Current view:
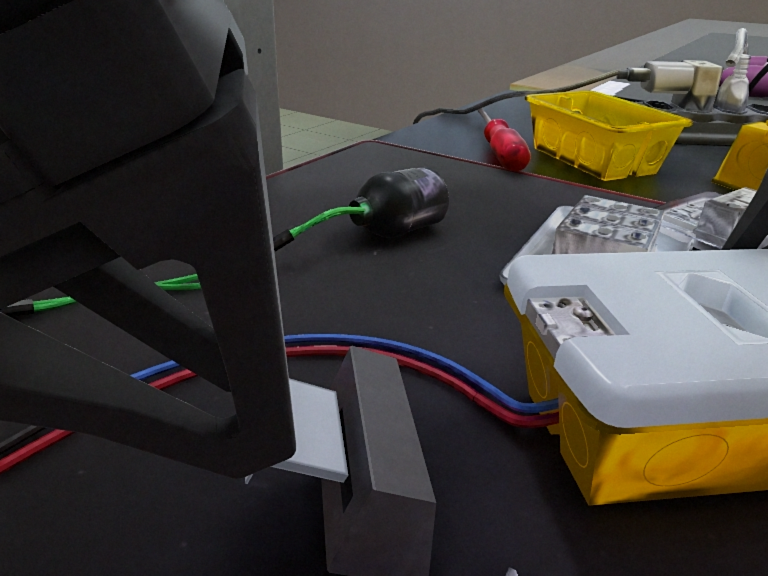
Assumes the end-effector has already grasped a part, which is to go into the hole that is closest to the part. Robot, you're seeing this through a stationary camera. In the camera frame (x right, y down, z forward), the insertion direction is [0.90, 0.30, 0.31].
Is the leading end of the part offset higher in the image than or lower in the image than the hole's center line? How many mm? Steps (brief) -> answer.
Leading end at [339, 433], hole at [342, 455]
Gap along the axis ≈ 3.9 mm
Pushed straight in, it lands at [354, 437]
Its miss has a component of 20.9 px toward the top of the picture
Scale that way ≈ 4.2 px/mm
Offset = 20.9 / 4.2 = 5.0 mm
Final answer: higher, 5.0 mm

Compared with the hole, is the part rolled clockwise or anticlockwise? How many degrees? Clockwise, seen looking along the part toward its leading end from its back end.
clockwise, 3°

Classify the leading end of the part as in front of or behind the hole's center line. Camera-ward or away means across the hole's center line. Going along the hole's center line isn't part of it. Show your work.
Leading end at [339, 433], hole at [342, 455]
Gap along the axis ≈ 3.9 mm
Pushed straight in, it lands at [354, 437]
Its miss has a component of 7.2 px toward the viewer
Scale that way ≈ 1.3 px/mm
Offset = 7.2 / 1.3 = 5.5 mm
Final answer: in front

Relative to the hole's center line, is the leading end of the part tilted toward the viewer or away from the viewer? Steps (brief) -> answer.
Leading end at [339, 433]
10 mm back along its center line: [301, 423]
If it were straight, that would be at [300, 424]
The difference has a component of 0.8 px toward the viewer
At about 1.02 px/mm, that's 0.8 / 1.02 = 0.8 mm
Its back end leans asin(0.8 / 10) = 5° that way, so its leading end points away from the viewer
Final answer: away
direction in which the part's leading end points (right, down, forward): [0.87, 0.32, 0.38]
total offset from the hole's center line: 7.5 mm
